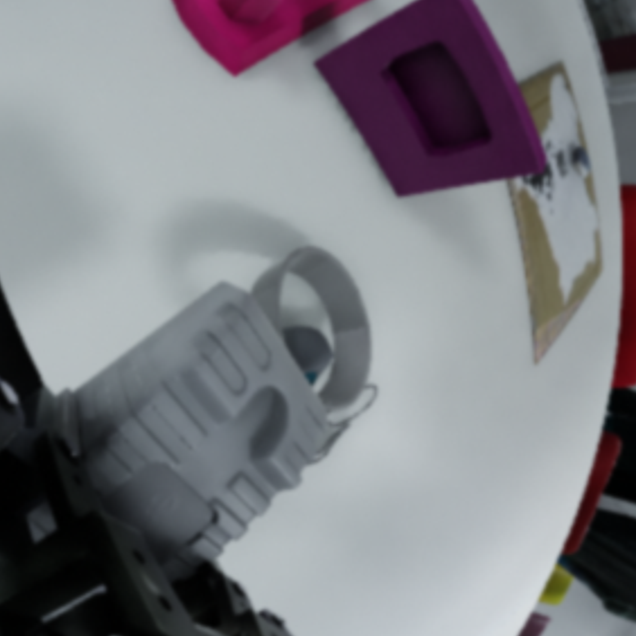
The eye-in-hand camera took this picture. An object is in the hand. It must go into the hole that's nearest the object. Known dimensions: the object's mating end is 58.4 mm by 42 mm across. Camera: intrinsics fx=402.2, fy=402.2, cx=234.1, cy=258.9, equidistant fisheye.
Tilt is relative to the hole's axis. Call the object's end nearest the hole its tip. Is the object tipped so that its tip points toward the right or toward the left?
Its tip points toward the right.

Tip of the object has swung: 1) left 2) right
2

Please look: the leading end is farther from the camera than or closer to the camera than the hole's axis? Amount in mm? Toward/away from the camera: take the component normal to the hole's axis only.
farther, 7.7 mm

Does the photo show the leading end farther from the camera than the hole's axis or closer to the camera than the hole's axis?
farther

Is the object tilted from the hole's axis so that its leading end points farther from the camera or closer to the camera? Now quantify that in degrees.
closer, 4 degrees

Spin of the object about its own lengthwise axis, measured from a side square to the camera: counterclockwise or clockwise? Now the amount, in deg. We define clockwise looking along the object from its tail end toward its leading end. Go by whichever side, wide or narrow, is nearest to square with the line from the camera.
clockwise, 29 degrees

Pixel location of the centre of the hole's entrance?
x=436, y=102

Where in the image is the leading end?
x=280, y=348

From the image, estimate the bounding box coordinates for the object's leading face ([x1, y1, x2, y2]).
[225, 280, 329, 409]

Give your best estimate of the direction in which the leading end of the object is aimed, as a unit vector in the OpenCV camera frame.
[0.77, -0.58, 0.26]

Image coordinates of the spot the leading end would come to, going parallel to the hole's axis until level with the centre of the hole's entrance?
x=453, y=130

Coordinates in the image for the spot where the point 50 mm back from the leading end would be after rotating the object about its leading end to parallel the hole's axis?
x=179, y=456
